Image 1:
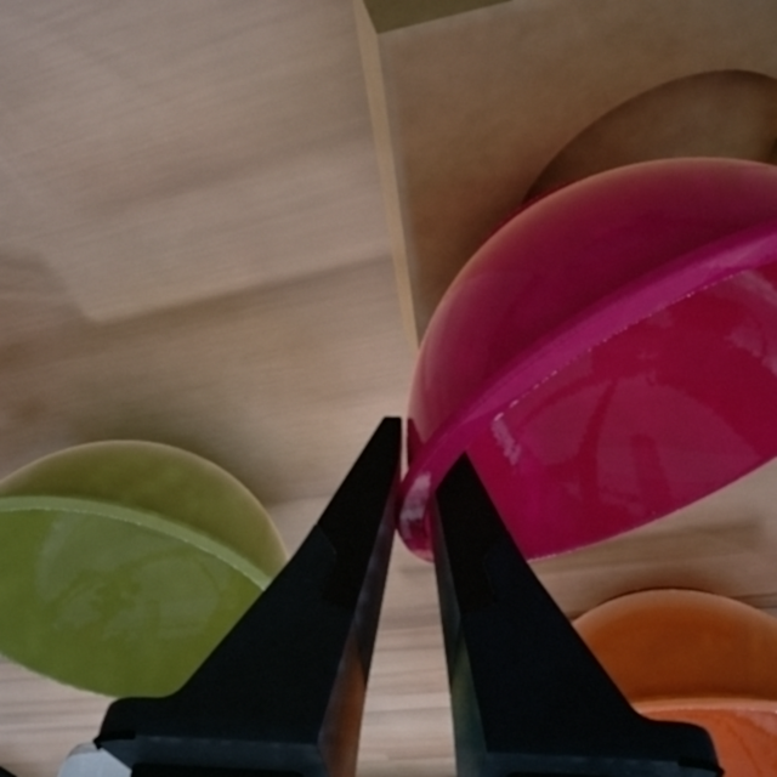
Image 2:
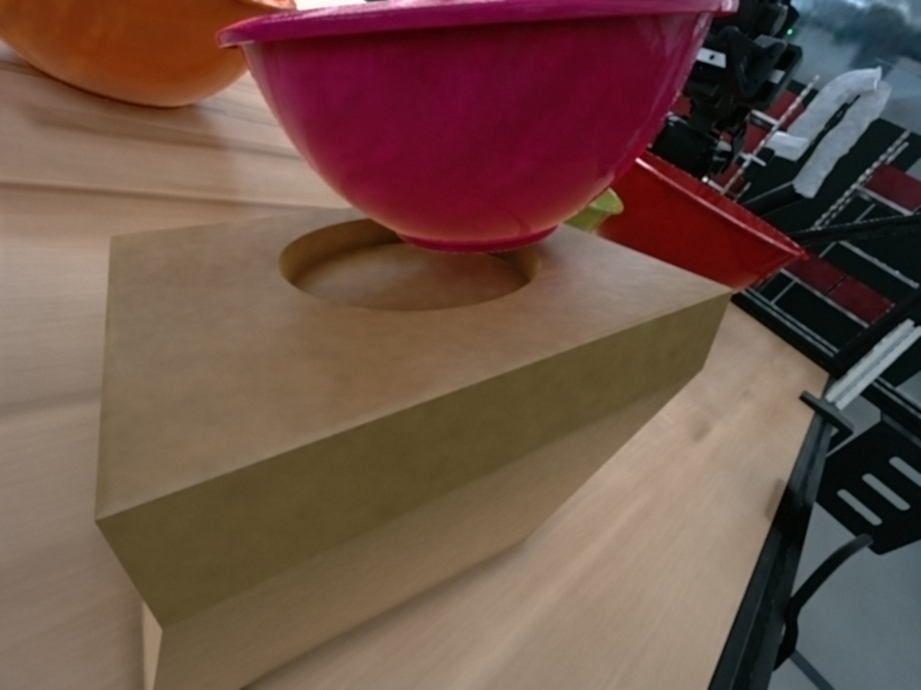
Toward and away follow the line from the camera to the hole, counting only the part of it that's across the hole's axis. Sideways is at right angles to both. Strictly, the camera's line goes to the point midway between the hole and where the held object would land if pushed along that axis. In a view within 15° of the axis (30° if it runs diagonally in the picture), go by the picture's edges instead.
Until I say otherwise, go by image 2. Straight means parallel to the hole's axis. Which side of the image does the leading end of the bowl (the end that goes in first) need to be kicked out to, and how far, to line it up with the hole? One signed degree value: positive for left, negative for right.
5.2°
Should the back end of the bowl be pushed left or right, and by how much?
Right, 5.2°
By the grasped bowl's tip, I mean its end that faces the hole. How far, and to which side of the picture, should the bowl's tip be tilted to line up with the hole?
5.2° to the left
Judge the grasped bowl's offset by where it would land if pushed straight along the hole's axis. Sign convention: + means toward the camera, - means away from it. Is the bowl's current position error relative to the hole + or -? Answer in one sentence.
The error is -.
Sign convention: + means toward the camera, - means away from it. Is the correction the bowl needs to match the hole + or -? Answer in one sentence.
The correction is +.
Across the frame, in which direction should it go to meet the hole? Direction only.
left
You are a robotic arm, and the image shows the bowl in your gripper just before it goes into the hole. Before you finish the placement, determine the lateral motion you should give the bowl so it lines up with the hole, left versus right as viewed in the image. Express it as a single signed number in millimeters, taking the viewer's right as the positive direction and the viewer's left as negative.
-19 mm
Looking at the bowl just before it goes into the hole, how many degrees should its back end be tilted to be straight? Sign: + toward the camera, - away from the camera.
-1.7°
